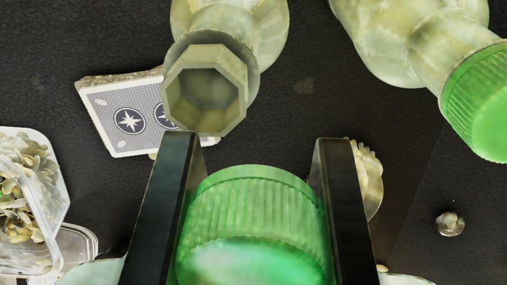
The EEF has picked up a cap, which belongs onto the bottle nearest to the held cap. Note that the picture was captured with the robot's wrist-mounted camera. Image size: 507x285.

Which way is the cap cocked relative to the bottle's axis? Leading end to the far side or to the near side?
Near side

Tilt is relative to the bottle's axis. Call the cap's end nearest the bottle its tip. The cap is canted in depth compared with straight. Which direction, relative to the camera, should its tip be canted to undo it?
Away from the camera

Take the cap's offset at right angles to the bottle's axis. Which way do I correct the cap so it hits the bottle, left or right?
left

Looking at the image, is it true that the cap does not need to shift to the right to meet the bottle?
Yes

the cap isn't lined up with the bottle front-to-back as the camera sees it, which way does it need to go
forward, toward the camera

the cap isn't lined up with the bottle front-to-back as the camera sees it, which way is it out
back, away from the camera
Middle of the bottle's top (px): (203, 102)
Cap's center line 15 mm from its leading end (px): (250, 281)
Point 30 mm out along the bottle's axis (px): (174, 188)
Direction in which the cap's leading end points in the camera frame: [0.05, -0.60, 0.80]
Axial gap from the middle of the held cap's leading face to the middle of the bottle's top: 22.5 mm
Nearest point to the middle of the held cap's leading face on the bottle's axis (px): (183, 160)
